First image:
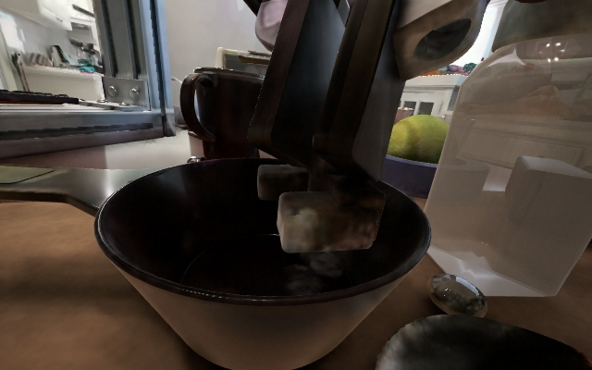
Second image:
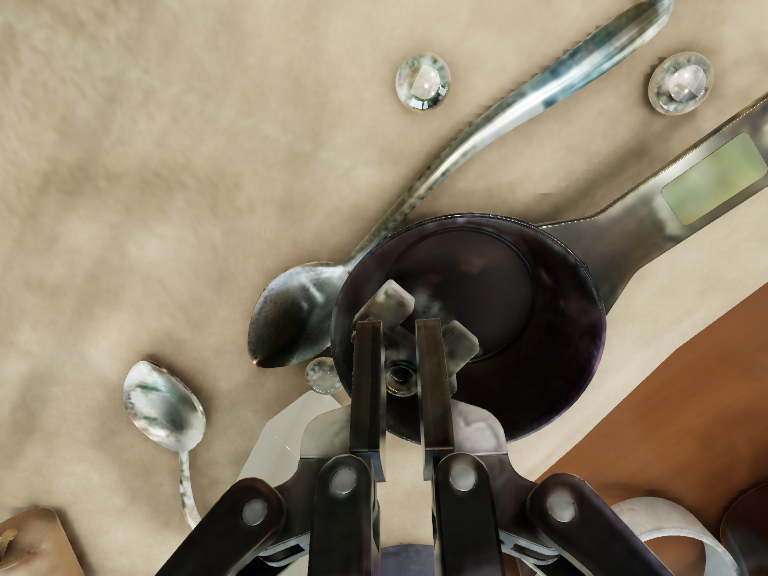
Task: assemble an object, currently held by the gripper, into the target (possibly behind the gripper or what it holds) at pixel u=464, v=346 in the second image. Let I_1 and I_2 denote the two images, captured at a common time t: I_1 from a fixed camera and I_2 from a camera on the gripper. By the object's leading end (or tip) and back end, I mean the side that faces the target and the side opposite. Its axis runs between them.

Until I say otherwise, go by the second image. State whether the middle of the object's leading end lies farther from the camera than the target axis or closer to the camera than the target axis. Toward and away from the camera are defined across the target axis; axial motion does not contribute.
closer
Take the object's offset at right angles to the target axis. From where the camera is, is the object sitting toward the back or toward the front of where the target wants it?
front
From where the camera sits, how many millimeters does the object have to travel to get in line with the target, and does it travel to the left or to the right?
15.0 mm, to the right
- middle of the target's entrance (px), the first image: (275, 190)
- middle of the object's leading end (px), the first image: (304, 209)
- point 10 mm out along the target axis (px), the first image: (277, 160)
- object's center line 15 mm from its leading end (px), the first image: (310, 155)
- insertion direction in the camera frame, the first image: [-0.08, 0.94, 0.34]
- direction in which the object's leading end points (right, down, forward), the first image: [-0.10, 0.93, 0.34]
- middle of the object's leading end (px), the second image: (418, 332)
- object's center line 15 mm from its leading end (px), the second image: (416, 356)
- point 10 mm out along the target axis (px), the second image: (466, 363)
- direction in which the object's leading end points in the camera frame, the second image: [0.11, -0.40, 0.91]
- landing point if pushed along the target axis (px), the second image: (418, 331)
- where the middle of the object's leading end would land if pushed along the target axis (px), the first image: (304, 211)
